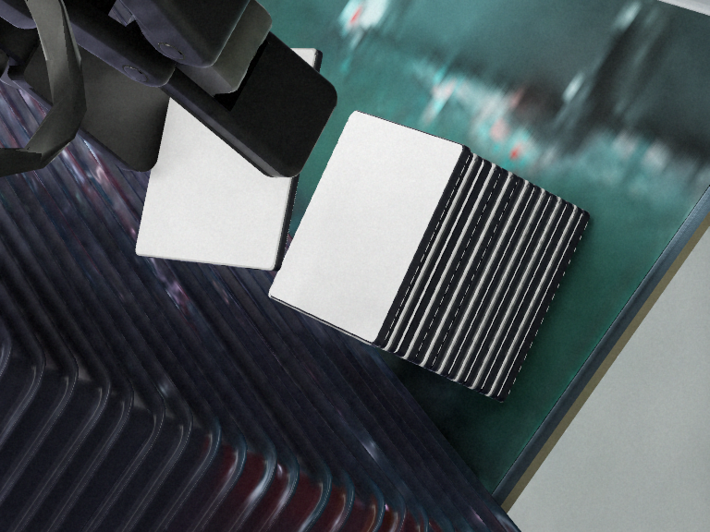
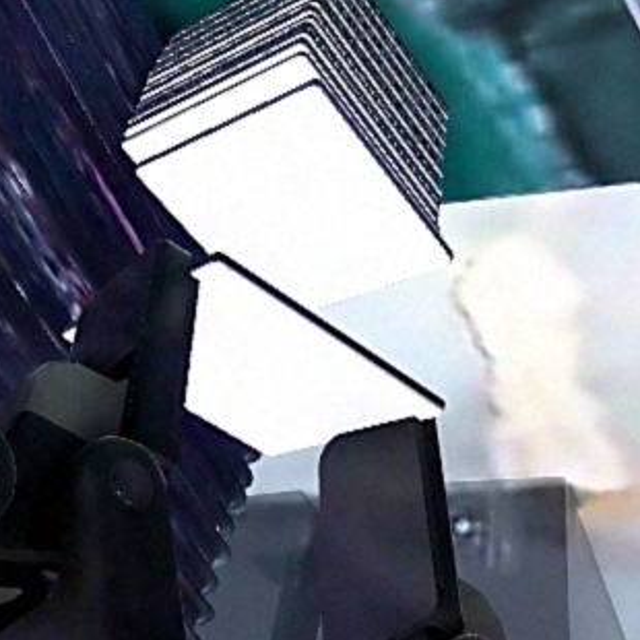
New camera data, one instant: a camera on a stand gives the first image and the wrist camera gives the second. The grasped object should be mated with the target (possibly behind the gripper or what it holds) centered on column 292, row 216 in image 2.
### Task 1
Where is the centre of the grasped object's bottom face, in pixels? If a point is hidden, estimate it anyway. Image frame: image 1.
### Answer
(230, 156)

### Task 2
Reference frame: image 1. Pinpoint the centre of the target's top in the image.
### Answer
(362, 222)

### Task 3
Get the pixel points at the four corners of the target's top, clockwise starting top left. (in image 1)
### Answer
(353, 107), (465, 143), (373, 346), (266, 296)

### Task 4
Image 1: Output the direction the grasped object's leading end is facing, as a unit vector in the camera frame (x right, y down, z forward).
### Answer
[0.75, 0.19, 0.64]

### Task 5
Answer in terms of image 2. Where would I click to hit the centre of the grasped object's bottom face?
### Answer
(250, 361)

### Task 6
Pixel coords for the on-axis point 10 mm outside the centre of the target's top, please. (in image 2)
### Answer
(281, 252)

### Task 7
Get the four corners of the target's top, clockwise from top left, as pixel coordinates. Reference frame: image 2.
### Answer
(129, 170), (316, 80), (457, 263), (272, 327)

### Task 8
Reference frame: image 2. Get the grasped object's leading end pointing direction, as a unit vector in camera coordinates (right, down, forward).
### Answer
[0.22, -0.71, 0.66]

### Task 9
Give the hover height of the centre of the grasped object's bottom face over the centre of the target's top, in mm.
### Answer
36 mm

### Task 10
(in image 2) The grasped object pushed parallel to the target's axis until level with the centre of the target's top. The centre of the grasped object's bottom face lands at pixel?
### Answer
(294, 216)

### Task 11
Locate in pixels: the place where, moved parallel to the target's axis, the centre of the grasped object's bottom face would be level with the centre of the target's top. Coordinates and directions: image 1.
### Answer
(364, 221)

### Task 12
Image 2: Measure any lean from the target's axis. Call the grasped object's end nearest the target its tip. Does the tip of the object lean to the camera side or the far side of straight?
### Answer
It leans to the camera side, by 12.2°.

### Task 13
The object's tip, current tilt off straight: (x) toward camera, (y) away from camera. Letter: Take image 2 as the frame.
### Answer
x

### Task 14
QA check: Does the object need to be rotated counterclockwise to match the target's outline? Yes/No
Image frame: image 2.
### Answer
No

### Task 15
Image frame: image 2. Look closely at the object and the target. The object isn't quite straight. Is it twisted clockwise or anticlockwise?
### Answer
anticlockwise

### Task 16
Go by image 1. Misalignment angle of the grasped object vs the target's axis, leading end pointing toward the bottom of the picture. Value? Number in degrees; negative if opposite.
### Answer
-8.3

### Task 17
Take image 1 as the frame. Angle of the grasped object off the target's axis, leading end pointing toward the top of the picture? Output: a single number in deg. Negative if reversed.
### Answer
8.3
